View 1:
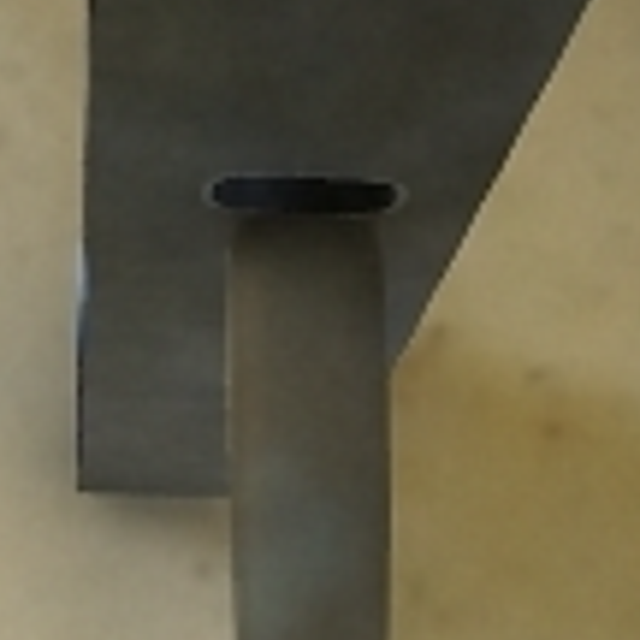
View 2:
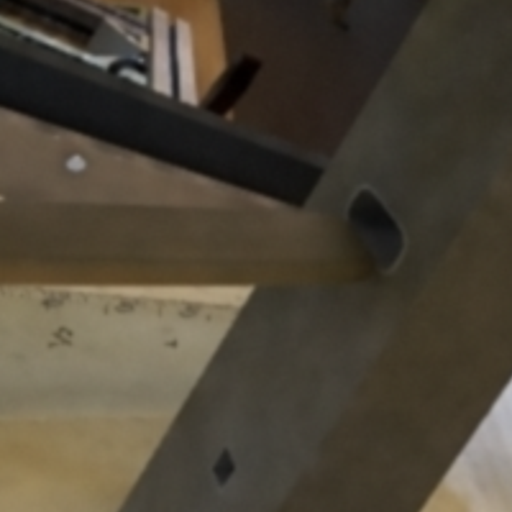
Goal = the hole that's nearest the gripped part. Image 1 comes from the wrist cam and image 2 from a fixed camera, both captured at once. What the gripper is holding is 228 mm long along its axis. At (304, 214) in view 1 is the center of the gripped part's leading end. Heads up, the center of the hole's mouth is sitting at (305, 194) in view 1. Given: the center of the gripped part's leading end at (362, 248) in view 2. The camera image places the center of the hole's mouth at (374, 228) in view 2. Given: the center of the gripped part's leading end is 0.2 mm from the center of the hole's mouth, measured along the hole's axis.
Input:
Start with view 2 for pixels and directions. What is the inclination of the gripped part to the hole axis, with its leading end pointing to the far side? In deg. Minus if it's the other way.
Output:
-4
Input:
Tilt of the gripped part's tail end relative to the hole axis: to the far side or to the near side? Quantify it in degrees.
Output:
Far side, 4°
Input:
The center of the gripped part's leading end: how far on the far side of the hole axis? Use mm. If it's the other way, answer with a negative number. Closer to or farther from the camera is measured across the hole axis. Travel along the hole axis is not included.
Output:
+2
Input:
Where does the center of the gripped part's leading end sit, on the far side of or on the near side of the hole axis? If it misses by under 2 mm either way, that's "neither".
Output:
neither
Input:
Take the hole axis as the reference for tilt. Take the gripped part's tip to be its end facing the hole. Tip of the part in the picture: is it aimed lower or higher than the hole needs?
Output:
higher
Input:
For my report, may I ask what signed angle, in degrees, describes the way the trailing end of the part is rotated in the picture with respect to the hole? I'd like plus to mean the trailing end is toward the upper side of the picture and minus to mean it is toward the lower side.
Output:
-9°
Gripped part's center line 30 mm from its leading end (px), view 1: (309, 537)
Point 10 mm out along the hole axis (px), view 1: (307, 297)
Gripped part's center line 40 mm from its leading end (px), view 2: (92, 242)
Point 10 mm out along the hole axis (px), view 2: (322, 216)
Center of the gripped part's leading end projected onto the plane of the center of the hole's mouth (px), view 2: (363, 249)
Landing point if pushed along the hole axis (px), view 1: (304, 212)
